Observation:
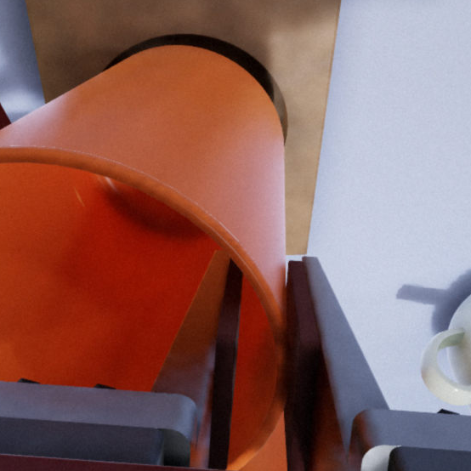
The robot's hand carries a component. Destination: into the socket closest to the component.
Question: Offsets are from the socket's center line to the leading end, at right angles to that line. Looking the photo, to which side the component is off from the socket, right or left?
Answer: Left

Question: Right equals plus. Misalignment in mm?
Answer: -1 mm

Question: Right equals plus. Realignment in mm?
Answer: 1 mm

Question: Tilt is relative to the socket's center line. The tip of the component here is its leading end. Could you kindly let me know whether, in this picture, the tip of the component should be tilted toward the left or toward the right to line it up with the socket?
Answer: The tip should be tilted toward the left.

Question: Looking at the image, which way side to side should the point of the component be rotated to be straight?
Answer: Left

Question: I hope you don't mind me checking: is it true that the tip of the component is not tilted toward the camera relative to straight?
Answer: Yes
